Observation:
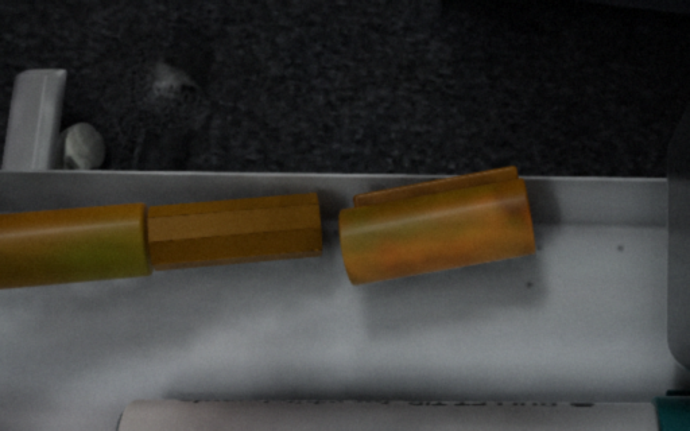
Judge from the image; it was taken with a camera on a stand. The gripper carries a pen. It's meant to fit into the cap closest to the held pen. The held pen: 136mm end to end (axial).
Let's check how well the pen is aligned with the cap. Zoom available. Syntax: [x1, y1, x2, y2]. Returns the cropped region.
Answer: [70, 0, 410, 340]
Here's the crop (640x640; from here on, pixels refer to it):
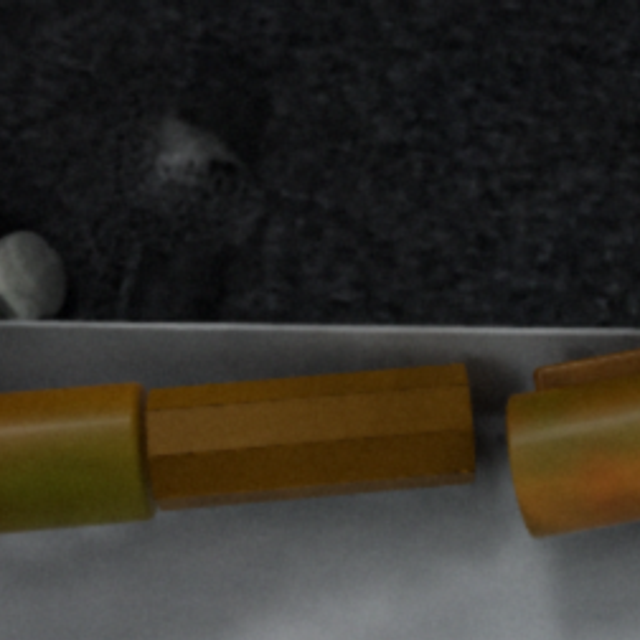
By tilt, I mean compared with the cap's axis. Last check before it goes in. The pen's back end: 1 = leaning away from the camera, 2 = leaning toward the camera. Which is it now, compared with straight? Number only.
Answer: 2
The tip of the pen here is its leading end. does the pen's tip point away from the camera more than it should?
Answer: yes
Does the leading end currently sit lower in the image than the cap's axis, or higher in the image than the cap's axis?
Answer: Higher
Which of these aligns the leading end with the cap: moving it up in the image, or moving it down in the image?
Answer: Down
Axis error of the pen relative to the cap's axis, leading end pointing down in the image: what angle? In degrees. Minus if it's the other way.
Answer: 4.4
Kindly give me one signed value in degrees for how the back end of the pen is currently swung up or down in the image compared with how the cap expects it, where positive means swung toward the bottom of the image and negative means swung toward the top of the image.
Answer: -4.4°
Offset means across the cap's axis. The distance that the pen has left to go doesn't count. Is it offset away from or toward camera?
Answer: Away
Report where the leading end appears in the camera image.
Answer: [469, 423]
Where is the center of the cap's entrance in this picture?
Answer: [522, 467]
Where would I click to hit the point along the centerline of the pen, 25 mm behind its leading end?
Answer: [249, 442]
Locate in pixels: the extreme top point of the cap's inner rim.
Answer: [511, 401]
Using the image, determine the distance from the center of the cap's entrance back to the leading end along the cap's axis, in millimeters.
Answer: 6.0
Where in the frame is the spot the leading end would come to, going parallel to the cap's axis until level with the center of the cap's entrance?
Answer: [520, 414]
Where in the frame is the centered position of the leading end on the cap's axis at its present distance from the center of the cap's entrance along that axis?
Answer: [470, 475]
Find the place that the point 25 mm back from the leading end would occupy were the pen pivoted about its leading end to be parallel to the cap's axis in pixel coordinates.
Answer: [261, 458]
